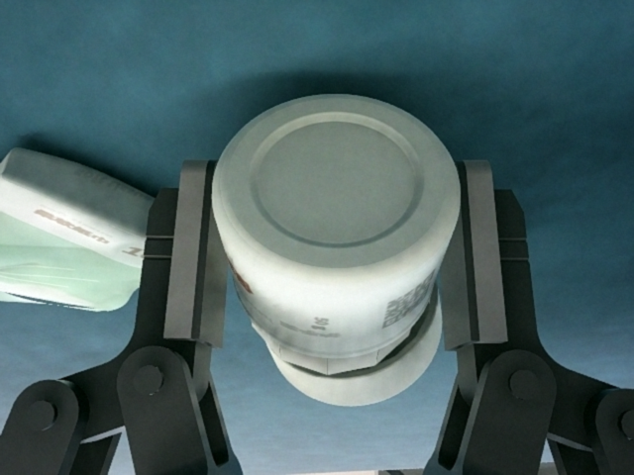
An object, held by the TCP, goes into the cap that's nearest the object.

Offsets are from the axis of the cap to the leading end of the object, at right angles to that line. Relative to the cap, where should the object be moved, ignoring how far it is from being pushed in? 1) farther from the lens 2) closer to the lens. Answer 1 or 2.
1

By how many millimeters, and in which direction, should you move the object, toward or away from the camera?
2.4 mm away from the camera

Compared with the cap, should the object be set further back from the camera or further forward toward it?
Further back

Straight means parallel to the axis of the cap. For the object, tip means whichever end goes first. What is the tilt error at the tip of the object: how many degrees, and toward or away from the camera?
7° away from the camera

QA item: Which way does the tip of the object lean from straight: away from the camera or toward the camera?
The tip leans 7° away from the camera.

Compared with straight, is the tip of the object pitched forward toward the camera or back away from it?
The tip is pitched back away from the camera.

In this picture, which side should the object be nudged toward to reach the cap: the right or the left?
It should be nudged toward the right.

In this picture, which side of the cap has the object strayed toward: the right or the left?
It has strayed toward the left.

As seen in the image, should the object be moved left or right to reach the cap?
Right

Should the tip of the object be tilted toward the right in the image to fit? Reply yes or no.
yes
